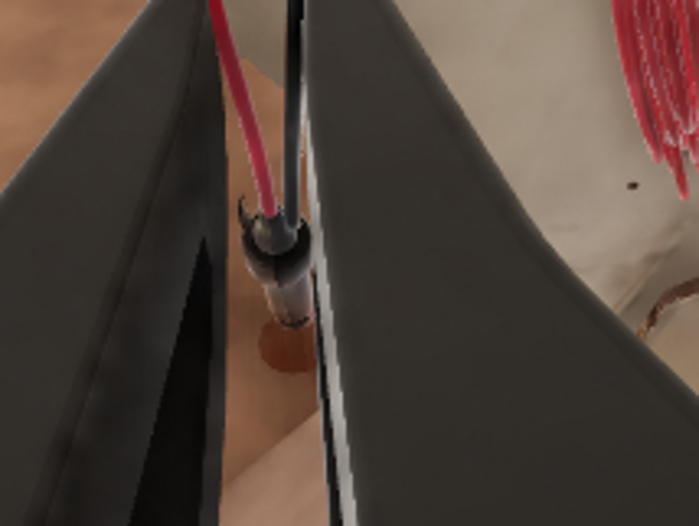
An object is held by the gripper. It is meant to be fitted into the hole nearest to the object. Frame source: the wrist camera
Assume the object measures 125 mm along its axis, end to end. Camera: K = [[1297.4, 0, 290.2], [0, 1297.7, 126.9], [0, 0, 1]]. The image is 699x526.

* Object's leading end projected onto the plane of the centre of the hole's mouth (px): (298, 332)
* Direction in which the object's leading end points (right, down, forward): [0.09, 0.53, 0.84]
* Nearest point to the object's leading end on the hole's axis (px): (296, 322)
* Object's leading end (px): (295, 313)
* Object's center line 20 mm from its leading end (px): (270, 201)
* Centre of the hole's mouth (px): (299, 340)
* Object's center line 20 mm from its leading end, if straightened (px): (268, 163)
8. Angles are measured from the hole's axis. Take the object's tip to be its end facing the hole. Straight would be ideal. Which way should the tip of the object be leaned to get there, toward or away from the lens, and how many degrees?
Toward the lens, 10°
